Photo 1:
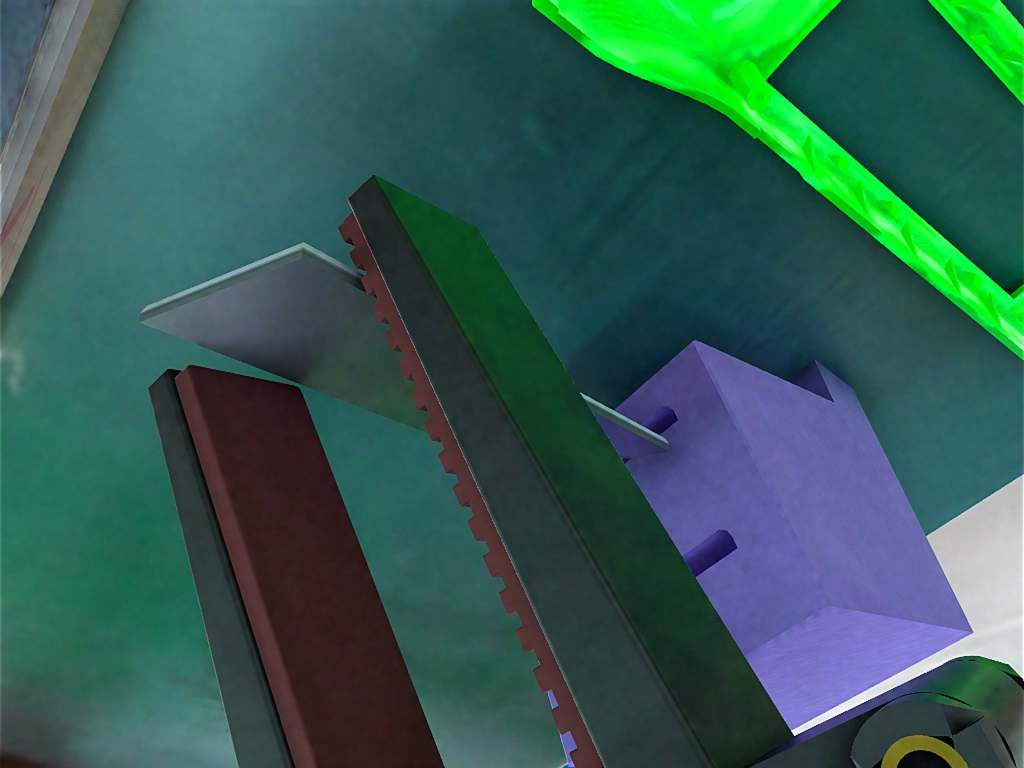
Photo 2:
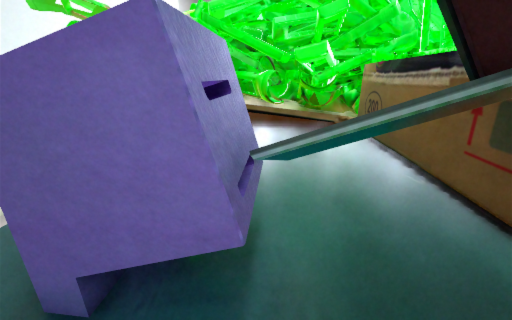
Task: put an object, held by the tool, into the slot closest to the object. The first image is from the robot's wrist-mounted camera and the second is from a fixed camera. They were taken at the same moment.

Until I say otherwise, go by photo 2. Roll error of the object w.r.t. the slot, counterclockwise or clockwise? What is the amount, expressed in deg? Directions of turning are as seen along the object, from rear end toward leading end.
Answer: 23° clockwise
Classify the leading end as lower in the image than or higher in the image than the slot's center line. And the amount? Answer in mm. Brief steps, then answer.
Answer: Leading end at (270, 157), slot at (247, 171)
Gap along the axis ≈ 9.5 mm
Pushed straight in, it lands at (243, 163)
Its miss has a component of 8.3 px up in the image
Scale that way ≈ 2.87 px/mm
Offset = 8.3 / 2.87 = 2.9 mm
Answer: 2.9 mm higher
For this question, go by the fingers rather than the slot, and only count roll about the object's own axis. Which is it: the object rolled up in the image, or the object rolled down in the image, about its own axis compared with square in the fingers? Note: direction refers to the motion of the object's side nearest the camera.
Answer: up
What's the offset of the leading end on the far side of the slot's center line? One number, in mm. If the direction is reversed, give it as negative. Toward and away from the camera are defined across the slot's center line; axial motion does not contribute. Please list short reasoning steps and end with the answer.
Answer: Photo 2: leading end at (270, 157), slot at (247, 171)
Photo 1: leading end at (598, 456), slot at (617, 456)
Let g be the gap along the axis, d the offset away from photo 2's camera, and s the offset downward in photo 2
s ≈ -2.9 mm
In photo 2 it looks 8.5 mm out along the axis: 0.97 g + 0.23 d = 8.5
In photo 1 it looks 1.0 mm across the axis (down is positive): 0.49 d - 0.87 s = 1.0
Solving: g = 9.5 mm, d = -3.1 mm
Answer: -3.1
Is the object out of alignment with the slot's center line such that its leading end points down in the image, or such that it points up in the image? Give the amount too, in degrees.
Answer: 2° down
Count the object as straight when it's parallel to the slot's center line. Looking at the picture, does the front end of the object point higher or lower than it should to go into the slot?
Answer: lower
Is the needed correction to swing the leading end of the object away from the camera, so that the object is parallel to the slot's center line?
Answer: no
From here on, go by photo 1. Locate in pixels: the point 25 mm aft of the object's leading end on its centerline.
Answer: (528, 424)
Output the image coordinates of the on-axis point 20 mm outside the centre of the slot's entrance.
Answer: (549, 436)
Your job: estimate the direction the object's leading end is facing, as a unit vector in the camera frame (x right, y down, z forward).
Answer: [0.58, 0.29, 0.76]
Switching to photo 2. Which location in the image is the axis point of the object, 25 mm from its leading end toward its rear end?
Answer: (346, 134)
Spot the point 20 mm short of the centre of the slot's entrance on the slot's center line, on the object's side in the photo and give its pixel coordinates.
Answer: (303, 157)
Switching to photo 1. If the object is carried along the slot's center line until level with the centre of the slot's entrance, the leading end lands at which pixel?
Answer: (630, 465)
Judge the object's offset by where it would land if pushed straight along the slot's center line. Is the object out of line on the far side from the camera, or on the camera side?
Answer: On the camera side, 4.1 mm.
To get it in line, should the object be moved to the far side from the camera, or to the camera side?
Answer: To the far side from the camera, 4.1 mm.
